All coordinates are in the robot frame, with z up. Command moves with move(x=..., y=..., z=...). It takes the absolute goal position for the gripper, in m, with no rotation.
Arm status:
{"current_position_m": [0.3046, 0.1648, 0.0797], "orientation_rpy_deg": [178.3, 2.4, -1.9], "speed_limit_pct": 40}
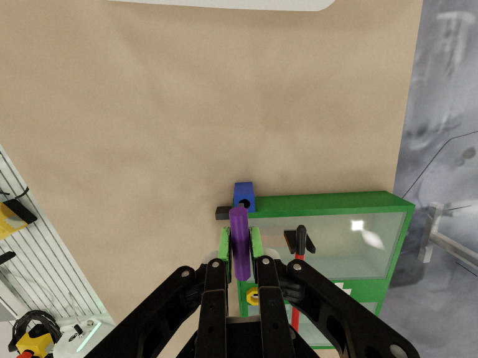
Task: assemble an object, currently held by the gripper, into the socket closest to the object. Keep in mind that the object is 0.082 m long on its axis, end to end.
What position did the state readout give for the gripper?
[0.3046, 0.1648, 0.0797]

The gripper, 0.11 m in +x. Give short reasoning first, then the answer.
Now at [0.3046, 0.1648, 0.0797]
Move by [0.1100, 0.0000, 0.0000]
x: 0.3046 + 0.1100 = 0.4146
y: 0.1648 + 0.0000 = 0.1648
z: 0.0797 + 0.0000 = 0.0797
Answer: move(x=0.4146, y=0.1648, z=0.0797)
